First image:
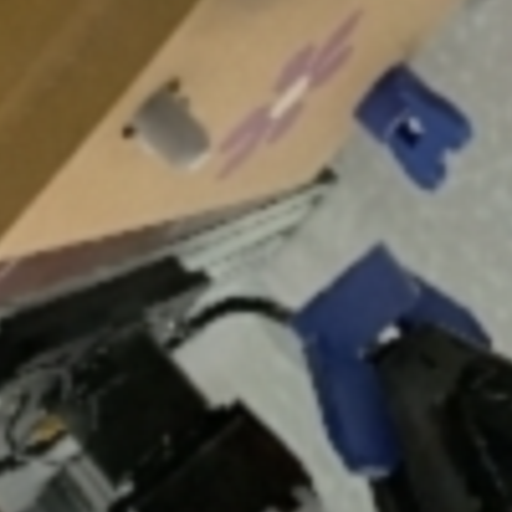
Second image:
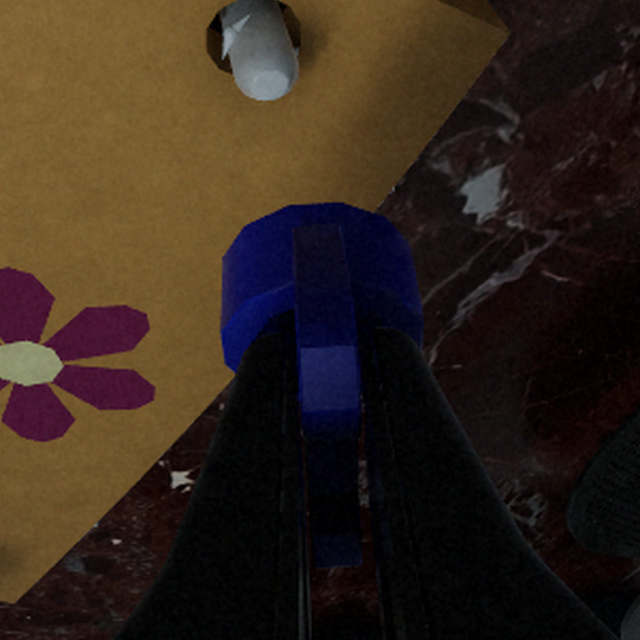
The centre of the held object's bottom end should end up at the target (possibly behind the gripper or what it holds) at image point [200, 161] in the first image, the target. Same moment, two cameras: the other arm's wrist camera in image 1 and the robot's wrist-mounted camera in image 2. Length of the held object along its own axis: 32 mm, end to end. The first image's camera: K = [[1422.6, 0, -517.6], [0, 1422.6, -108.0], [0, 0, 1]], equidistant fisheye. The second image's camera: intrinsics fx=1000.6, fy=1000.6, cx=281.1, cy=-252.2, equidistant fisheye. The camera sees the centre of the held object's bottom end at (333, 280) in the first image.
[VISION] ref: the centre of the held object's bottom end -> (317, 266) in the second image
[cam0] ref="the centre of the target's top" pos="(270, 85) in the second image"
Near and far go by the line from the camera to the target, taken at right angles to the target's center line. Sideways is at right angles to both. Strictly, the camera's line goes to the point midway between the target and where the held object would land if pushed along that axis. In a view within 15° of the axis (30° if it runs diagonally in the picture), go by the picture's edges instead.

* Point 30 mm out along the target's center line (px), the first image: (312, 282)
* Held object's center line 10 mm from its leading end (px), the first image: (366, 324)
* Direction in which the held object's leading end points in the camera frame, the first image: [-0.46, -0.71, 0.53]
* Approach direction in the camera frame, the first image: [-0.46, -0.61, 0.65]
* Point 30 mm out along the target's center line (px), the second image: (314, 230)
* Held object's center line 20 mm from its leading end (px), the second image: (327, 402)
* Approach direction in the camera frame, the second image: [-0.17, -0.27, 0.95]
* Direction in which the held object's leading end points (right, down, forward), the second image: [-0.02, -0.28, 0.96]
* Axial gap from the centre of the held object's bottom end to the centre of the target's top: 32.1 mm
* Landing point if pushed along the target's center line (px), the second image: (270, 107)
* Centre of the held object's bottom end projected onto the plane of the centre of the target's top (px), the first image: (214, 152)

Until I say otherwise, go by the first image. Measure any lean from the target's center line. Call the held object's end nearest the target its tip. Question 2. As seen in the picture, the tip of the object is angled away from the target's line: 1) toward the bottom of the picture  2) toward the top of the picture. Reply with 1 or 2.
2

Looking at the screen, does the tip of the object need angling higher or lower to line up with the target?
Lower

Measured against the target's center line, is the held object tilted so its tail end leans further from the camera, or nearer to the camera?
Further

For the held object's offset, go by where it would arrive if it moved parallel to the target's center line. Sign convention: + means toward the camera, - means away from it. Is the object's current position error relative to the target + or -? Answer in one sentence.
The error is -.

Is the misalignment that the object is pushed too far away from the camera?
Yes

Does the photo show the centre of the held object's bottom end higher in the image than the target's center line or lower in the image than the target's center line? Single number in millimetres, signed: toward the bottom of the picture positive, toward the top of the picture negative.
-2.9

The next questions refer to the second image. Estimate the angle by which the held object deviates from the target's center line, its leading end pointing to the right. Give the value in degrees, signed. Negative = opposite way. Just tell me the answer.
8

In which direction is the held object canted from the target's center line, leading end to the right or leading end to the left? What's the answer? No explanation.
Right
